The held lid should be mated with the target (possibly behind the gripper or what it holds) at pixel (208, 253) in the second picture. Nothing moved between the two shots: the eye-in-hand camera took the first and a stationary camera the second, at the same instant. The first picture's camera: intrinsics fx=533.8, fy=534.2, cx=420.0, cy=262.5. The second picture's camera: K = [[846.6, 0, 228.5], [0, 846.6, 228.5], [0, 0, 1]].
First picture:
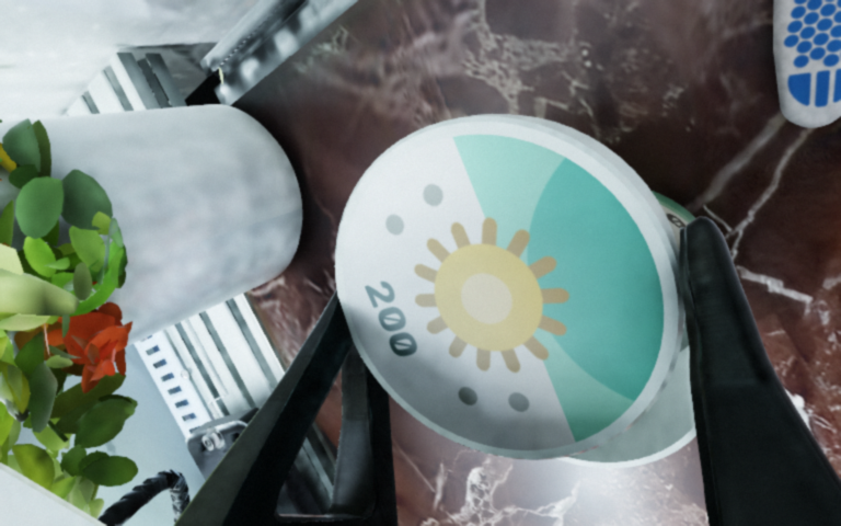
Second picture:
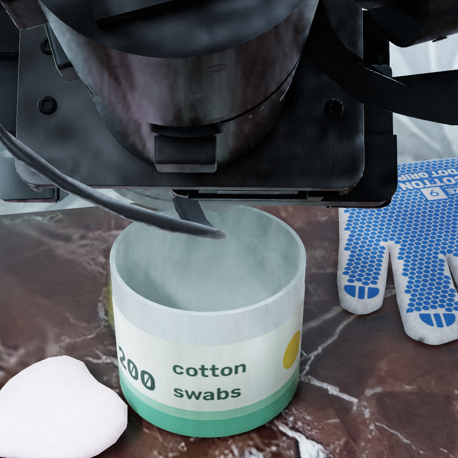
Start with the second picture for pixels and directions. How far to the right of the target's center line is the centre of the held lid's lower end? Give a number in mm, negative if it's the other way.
-3.8
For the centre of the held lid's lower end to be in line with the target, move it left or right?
right
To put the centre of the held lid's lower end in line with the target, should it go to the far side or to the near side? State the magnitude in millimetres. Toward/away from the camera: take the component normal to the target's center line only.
near side, 32.1 mm
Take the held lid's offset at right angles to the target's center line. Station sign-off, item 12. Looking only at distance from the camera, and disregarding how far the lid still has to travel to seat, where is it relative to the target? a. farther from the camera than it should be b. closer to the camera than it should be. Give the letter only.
a
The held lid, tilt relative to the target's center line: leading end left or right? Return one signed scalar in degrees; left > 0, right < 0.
1
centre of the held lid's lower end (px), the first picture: (503, 282)
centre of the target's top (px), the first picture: (573, 353)
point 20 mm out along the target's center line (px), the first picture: (556, 387)
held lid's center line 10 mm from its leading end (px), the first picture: (489, 296)
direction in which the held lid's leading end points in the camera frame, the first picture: [0.45, -0.30, 0.84]
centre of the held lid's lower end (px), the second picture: (197, 159)
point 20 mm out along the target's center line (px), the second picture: (207, 210)
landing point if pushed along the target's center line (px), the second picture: (198, 209)
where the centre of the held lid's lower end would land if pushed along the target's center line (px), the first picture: (531, 254)
